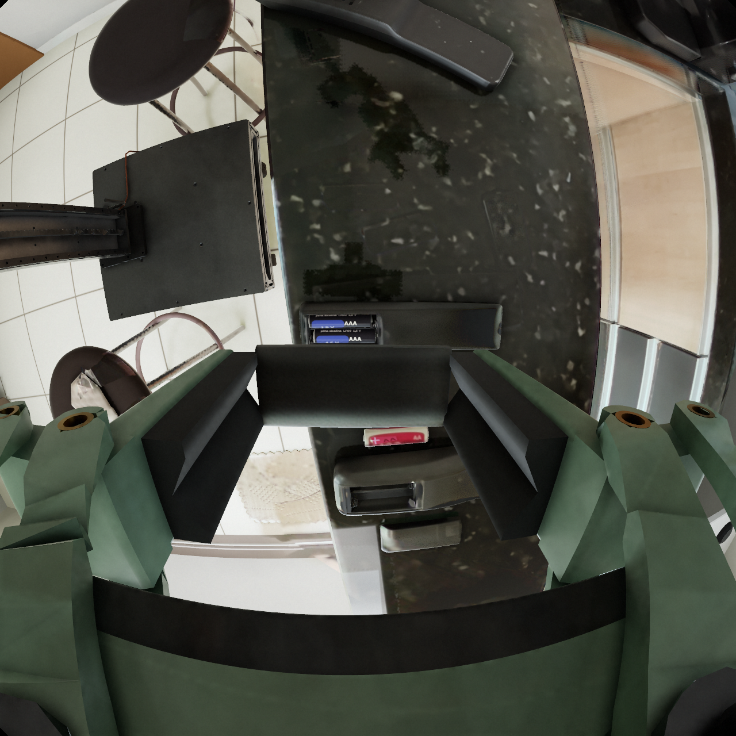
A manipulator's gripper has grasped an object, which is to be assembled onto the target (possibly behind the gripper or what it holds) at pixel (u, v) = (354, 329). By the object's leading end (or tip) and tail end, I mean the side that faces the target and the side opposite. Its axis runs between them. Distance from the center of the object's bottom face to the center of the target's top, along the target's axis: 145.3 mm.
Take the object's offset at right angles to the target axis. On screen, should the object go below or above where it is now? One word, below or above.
below
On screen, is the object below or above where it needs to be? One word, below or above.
above
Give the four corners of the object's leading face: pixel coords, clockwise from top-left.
(257, 344), (449, 345), (442, 424), (264, 424)
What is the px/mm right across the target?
1.5
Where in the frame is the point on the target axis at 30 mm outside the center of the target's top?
(354, 340)
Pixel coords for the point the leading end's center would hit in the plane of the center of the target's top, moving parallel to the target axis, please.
(352, 308)
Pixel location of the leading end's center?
(353, 386)
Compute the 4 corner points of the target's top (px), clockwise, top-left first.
(298, 310), (409, 309), (408, 349), (300, 350)
